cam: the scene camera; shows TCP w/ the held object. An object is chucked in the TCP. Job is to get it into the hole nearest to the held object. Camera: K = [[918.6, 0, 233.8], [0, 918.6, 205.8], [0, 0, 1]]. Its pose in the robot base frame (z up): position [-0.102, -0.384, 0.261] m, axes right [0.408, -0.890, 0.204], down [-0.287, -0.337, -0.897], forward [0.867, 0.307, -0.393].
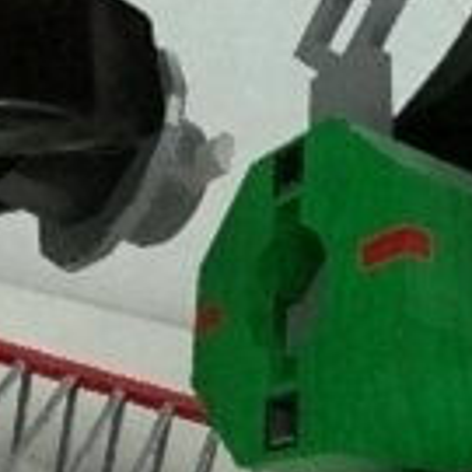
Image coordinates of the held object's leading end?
[175, 190]
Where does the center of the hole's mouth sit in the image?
[285, 287]
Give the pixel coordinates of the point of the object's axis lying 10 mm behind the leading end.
[129, 167]
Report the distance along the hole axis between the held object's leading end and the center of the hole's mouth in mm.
30.1 mm
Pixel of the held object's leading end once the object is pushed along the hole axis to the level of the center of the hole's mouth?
[307, 233]
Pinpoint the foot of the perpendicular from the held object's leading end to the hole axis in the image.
[152, 248]
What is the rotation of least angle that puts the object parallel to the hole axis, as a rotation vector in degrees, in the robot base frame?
[-5, -5, 1]
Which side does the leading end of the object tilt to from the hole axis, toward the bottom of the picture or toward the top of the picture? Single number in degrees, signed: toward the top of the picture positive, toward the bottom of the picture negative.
-7
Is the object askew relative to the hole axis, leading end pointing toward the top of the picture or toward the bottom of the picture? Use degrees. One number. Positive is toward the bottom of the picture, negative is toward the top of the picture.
7
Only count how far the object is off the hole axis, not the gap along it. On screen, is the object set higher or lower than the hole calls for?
higher
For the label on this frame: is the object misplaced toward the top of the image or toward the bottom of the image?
Top
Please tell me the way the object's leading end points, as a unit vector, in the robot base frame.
[0.65, -0.65, -0.39]
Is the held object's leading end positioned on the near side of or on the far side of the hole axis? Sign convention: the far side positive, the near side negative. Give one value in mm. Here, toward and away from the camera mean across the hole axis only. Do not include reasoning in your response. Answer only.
-2.0
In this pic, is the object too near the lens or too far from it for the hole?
Too near
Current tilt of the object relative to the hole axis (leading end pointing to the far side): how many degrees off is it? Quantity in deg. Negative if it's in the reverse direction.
1
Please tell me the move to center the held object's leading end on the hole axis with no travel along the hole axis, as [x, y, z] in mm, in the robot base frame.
[-3.6, 0.7, -10.7]
